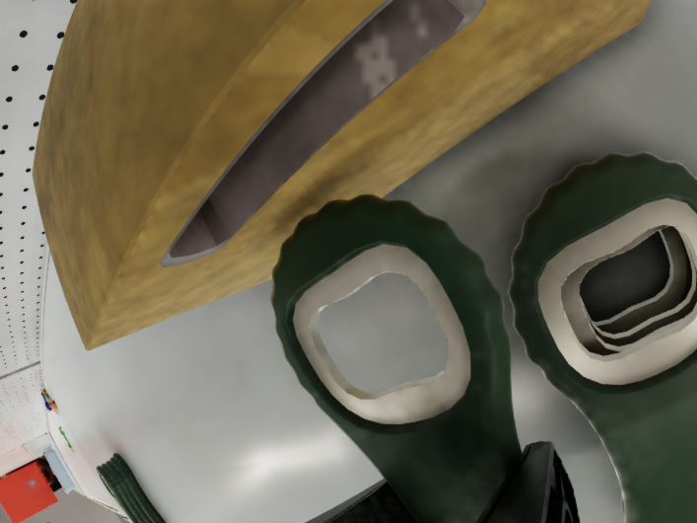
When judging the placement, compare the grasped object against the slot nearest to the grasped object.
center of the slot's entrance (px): (285, 148)
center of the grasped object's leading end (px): (305, 217)
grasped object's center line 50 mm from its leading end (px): (448, 460)
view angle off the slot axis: 64°
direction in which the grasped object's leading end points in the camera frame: [-0.51, -0.86, 0.07]
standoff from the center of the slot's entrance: 2.8 mm
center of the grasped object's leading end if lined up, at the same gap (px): (296, 166)
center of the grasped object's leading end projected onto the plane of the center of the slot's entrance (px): (297, 204)
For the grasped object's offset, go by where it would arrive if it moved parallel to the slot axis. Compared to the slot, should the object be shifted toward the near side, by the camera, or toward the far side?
Toward the near side, 21.9 mm.
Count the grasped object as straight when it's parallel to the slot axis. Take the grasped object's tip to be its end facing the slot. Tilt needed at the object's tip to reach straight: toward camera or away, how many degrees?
Toward, 2°
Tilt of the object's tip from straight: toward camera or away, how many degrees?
Away, 2°
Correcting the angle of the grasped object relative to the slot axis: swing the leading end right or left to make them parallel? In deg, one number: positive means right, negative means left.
0
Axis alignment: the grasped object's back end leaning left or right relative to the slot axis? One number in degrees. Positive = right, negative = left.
0
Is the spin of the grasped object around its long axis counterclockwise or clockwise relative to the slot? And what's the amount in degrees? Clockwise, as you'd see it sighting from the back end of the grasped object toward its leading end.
counterclockwise, 5°
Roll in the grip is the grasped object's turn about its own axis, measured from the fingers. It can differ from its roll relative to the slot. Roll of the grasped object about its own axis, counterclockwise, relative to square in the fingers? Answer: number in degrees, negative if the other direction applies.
5
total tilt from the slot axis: 2°
